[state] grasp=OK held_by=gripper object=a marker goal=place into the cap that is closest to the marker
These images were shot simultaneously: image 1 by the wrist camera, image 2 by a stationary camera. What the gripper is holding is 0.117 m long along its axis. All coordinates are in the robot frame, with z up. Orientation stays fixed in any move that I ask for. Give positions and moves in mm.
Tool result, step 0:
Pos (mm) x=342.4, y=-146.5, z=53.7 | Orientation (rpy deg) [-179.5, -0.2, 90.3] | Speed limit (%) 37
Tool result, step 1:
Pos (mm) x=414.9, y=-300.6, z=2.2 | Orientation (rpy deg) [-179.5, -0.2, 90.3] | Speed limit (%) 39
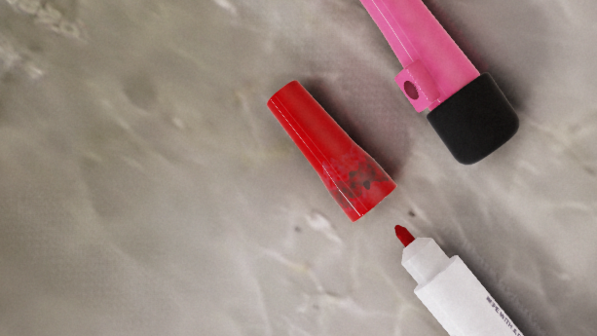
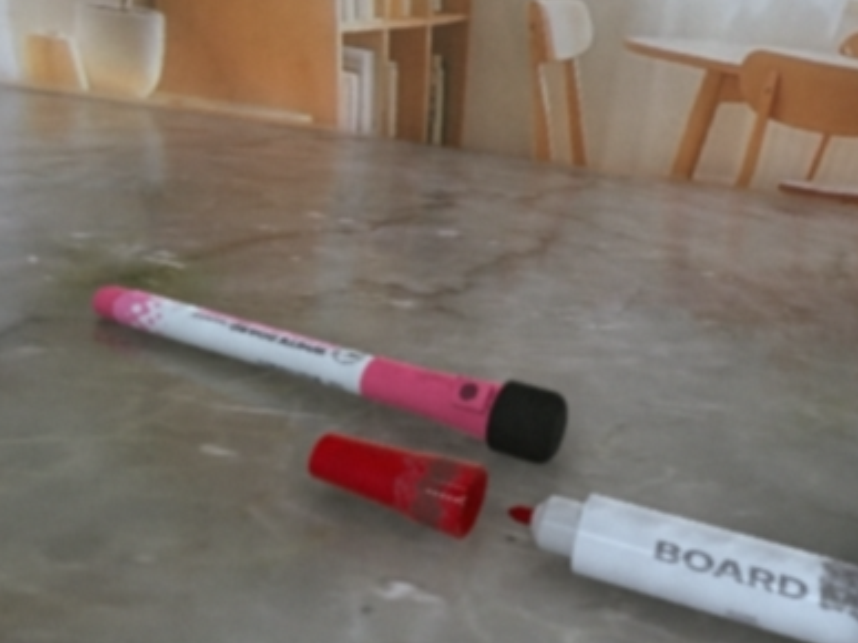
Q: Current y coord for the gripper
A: -300.6 mm
